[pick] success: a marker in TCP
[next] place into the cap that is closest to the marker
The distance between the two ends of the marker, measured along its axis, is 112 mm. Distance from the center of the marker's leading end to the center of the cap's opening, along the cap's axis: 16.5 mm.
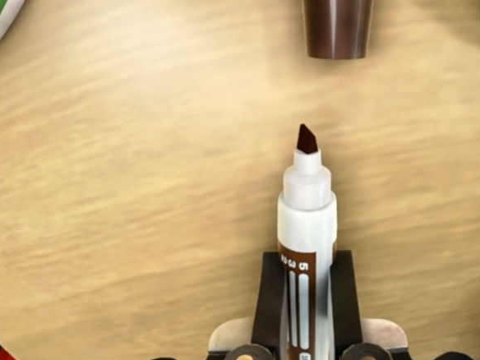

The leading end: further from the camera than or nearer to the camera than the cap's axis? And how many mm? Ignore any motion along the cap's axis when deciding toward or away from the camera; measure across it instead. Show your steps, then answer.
Leading end at [306, 125], cap at [336, 56]
Gap along the axis ≈ 16.5 mm
Pushed straight in, it lands at [306, 60]
Its miss has a component of 4.4 px nearer to the camera
Scale that way ≈ 0.5 px/mm
Offset = 4.4 / 0.5 = 8.8 mm
=> Nearer, 8.8 mm
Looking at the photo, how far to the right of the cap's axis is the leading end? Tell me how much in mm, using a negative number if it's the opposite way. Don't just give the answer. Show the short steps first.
Leading end at [306, 125], cap at [336, 56]
Gap along the axis ≈ 16.5 mm
Pushed straight in, it lands at [306, 60]
Its miss has a component of 30.1 px to the left
Scale that way ≈ 4.08 px/mm
Offset = 30.1 / 4.08 = 7.4 mm
=> -7.4
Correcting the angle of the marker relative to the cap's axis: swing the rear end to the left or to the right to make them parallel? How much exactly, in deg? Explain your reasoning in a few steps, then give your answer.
Leading end at [306, 125]
50 mm back along its center line: [306, 276]
If it were straight, that would be at [308, 285]
The difference has a component of 2.5 px to the left
At about 3.21 px/mm, that's 2.5 / 3.21 = 0.8 mm
Its rear end leans asin(0.8 / 50) = 1° that way, so its leading end points to the right
=> Right, 1°
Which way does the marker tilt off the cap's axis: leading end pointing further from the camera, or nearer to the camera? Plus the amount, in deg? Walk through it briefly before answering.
Leading end at [306, 125]
50 mm back along its center line: [306, 276]
If it were straight, that would be at [308, 285]
The difference has a component of 8.7 px further from the camera
At about 1.98 px/mm, that's 8.7 / 1.98 = 4.4 mm
Its rear end leans asin(4.4 / 50) = 5° that way, so its leading end points nearer to the camera
=> Nearer, 5°
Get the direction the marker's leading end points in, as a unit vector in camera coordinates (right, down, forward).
[0.04, -0.80, -0.60]
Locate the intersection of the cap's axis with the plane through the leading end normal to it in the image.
[335, 116]
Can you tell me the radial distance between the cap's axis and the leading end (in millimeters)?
11.5 mm
